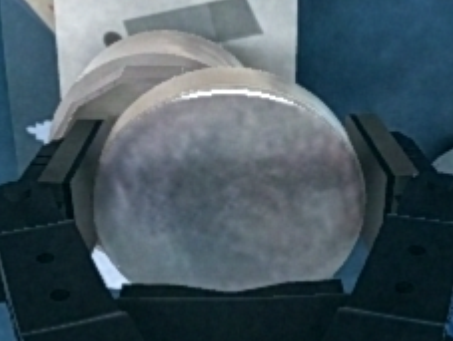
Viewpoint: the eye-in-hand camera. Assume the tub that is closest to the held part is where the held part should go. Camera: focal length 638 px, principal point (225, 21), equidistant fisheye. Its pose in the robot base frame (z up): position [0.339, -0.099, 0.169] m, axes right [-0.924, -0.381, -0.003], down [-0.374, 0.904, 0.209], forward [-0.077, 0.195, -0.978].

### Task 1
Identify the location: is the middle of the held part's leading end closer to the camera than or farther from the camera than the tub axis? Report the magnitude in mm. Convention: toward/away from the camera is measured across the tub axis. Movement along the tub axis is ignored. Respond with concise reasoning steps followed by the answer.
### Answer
Leading end at (227, 186), tub at (153, 180)
Gap along the axis ≈ 4.6 mm
Pushed straight on, it lands at (227, 177)
Its miss has a component of 11.4 px closer to the camera
Scale that way ≈ 3.81 px/mm
Offset = 11.4 / 3.81 = 3.0 mm
Answer: 3.0 mm closer

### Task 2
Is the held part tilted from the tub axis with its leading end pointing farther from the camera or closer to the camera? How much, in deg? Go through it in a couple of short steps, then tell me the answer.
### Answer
If it were straight, the held part would be seen about 27° from end-on
It's seen about 30° from end-on
Its rear end leans 30 - 27 = 3° farther from the camera, so its leading end points closer to the camera
Answer: 3° closer

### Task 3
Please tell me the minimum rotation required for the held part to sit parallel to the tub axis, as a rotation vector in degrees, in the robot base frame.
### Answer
[2, 2, 0]

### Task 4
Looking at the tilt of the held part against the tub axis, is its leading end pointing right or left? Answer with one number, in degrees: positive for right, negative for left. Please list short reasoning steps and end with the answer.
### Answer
Leading end at (227, 186)
10 mm back along its center line: (228, 209)
If it were straight, that would be at (227, 207)
The difference has a component of 0.9 px right
At about 4.72 px/mm, that's 0.9 / 4.72 = 0.2 mm
Its rear end leans asin(0.2 / 10) = 1° that way, so its leading end points left
Answer: -1

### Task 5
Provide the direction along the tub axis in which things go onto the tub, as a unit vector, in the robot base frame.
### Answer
[0.00, 0.00, -1.00]

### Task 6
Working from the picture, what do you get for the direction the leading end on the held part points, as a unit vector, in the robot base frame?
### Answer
[0.03, -0.04, -1.00]
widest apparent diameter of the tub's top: 221 px
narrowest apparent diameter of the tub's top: 193 px
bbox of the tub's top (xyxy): [45, 75, 262, 270]
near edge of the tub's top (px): (164, 74)
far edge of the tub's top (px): (144, 270)
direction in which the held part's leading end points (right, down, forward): [-0.01, -0.26, 0.97]
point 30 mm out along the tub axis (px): (136, 248)
